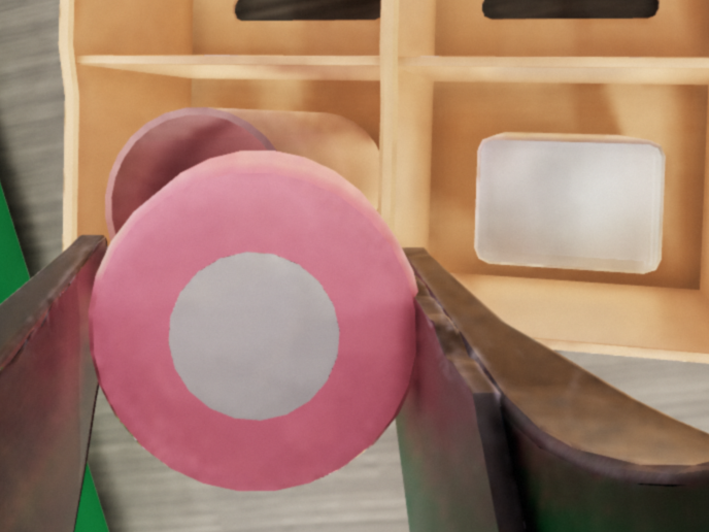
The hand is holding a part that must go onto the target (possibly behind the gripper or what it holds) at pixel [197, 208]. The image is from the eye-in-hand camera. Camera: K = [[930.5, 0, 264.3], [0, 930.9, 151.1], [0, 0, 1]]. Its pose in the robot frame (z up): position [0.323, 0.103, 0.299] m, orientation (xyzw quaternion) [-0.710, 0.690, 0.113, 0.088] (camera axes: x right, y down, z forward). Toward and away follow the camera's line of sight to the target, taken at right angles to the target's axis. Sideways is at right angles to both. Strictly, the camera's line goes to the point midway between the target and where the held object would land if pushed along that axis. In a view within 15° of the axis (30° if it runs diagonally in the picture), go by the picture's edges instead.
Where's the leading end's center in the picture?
(259, 293)

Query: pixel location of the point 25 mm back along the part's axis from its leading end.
(253, 336)

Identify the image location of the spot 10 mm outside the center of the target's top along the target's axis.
(179, 213)

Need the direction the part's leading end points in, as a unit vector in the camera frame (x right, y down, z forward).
[0.02, -0.07, 1.00]

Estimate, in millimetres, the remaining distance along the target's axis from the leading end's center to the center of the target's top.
40.0 mm

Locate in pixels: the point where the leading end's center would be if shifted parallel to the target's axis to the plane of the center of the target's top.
(318, 257)

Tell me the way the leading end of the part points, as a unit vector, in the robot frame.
[0.03, 0.26, -0.97]

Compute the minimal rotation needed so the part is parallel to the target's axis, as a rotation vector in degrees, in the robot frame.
[-15, 2, 0]

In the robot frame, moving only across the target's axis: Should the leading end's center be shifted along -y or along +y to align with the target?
+y

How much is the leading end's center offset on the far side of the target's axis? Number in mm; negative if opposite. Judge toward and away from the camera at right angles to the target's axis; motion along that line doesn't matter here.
-19.9

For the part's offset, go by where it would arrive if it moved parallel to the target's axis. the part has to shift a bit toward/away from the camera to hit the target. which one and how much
away, 19.9 mm

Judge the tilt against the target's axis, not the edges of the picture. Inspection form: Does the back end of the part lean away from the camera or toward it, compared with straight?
The back end leans 13° toward the camera.

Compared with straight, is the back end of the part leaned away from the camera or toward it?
Toward the camera

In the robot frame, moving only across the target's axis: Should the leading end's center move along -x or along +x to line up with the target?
+x
